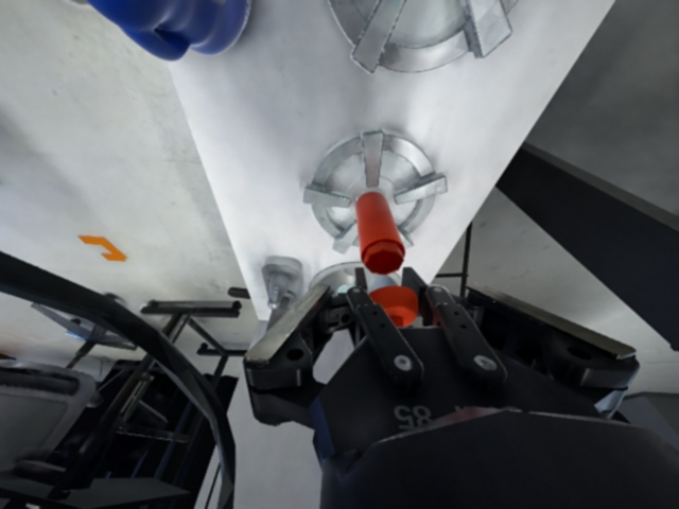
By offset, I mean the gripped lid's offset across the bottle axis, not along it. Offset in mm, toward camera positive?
-5.4 mm
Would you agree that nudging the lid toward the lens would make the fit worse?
No
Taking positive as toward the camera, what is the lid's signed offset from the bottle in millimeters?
-5.4 mm
